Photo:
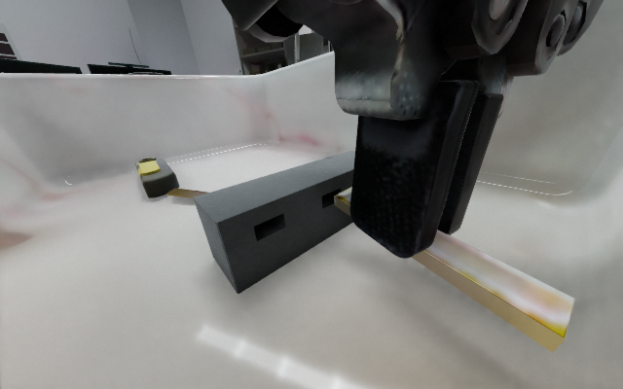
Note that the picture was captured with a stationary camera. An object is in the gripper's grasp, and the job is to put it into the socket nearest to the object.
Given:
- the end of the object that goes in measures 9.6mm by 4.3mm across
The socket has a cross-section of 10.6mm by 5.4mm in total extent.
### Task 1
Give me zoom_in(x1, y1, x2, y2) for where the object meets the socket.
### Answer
zoom_in(280, 140, 380, 240)
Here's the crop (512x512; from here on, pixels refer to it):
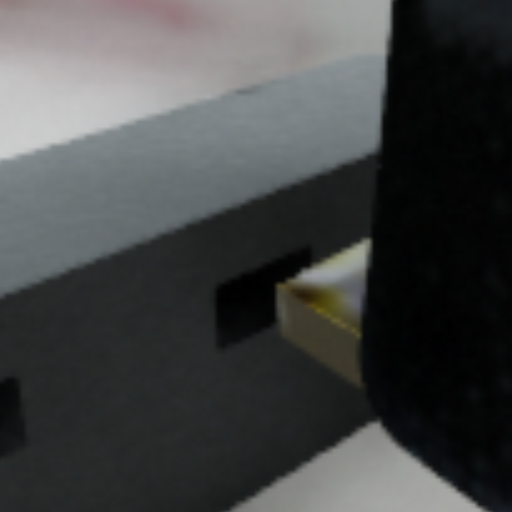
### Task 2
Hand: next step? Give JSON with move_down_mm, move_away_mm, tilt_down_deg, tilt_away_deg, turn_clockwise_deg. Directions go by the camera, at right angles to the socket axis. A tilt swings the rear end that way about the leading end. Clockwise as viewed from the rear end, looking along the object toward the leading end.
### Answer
{"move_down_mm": 2.5, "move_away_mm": -0.3, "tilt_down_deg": -8, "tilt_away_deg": 6, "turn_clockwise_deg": 8}
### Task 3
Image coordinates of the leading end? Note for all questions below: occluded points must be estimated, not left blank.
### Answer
(324, 282)
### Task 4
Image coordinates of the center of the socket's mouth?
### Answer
(266, 296)
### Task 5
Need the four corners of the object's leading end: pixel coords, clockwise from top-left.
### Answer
(270, 282), (372, 233), (374, 282), (276, 332)
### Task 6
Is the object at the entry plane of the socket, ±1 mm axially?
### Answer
No
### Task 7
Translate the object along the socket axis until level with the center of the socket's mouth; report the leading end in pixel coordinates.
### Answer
(279, 267)
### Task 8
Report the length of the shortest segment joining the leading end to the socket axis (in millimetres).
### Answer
2.5
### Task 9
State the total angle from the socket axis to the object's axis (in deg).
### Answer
10
